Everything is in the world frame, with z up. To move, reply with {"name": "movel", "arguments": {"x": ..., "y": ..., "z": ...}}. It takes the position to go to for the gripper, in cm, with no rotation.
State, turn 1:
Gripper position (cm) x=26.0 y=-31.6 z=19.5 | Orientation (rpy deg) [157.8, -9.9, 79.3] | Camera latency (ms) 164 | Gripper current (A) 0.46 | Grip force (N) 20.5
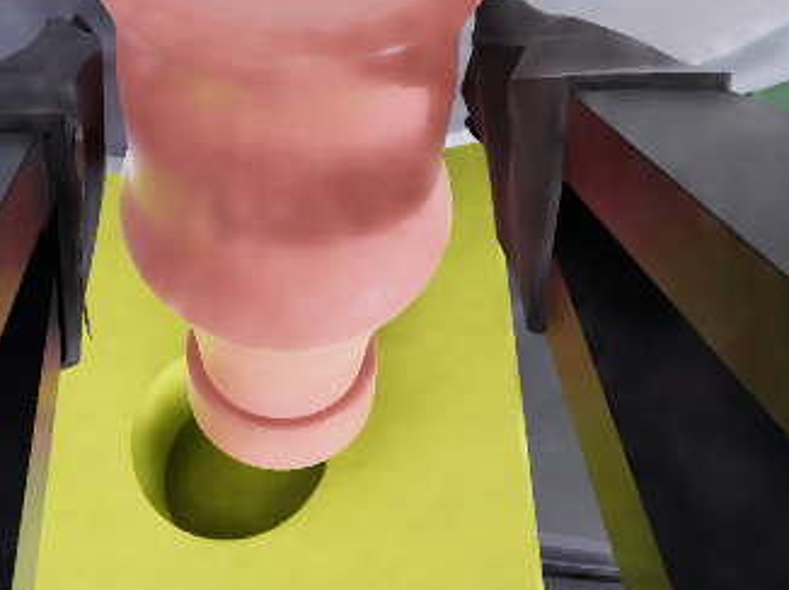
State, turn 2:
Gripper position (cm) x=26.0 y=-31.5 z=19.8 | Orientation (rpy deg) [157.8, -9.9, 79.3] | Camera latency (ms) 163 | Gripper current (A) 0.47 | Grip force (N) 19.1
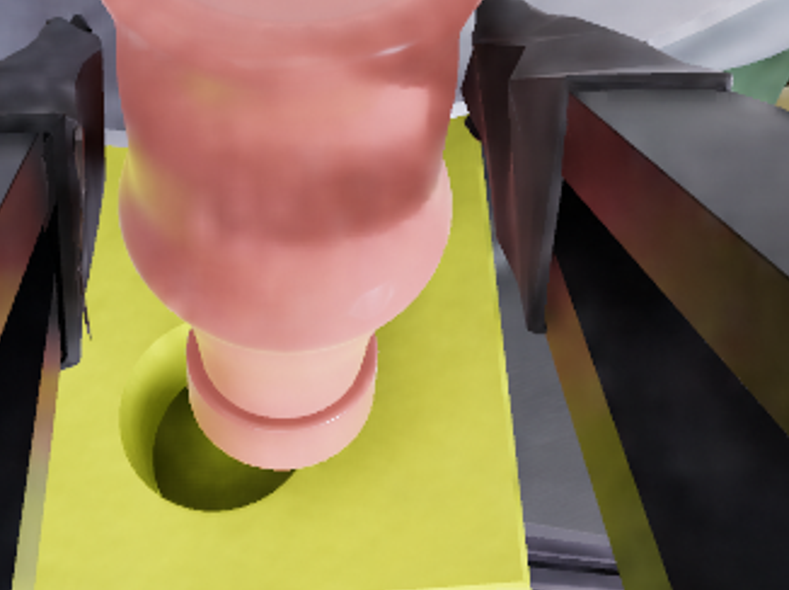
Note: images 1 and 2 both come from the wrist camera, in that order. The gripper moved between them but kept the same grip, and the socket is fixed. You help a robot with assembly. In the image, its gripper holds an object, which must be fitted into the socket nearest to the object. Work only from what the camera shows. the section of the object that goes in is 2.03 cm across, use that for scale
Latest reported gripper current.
0.47 A
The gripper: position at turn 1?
x=26.0 y=-31.6 z=19.5
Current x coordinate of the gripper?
26.0 cm
